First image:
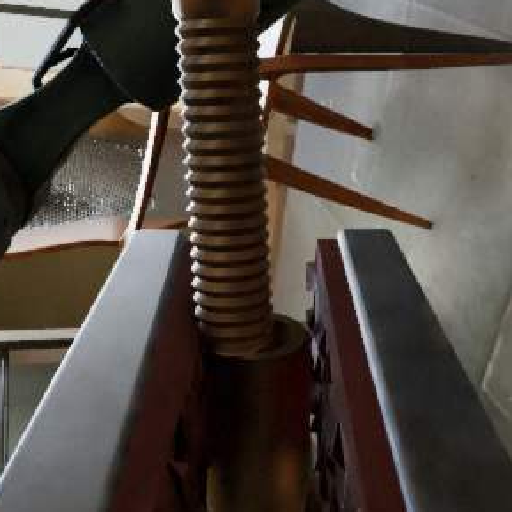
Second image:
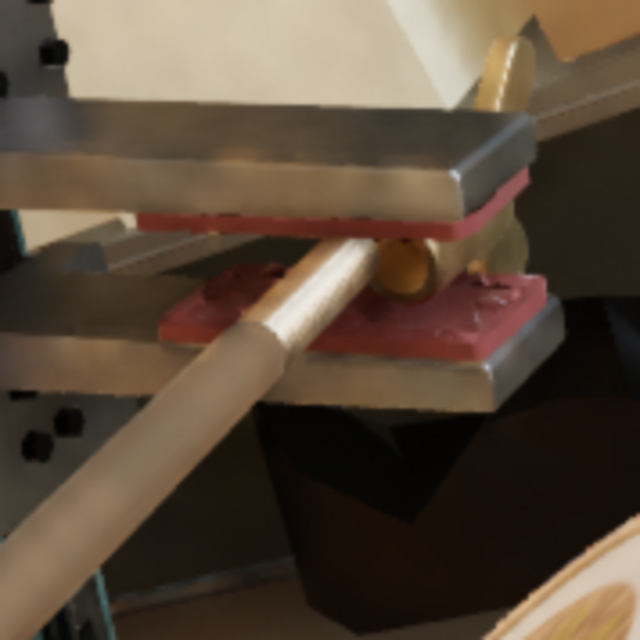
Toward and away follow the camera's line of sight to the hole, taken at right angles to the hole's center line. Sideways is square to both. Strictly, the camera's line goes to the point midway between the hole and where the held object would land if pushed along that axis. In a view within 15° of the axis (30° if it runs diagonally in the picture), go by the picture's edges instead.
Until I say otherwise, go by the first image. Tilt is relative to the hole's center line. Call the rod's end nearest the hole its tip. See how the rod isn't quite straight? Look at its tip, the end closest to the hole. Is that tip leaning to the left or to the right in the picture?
Right
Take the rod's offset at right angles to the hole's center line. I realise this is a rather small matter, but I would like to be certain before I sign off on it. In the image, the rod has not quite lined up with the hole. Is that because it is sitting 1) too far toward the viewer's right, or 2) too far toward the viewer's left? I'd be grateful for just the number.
2
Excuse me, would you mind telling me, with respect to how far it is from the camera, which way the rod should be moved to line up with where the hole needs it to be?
Farther from the camera
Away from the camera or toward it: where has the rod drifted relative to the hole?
Toward it
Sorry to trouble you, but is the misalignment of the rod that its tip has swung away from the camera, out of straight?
No
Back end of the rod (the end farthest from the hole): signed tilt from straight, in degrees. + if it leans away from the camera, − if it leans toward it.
8.3°
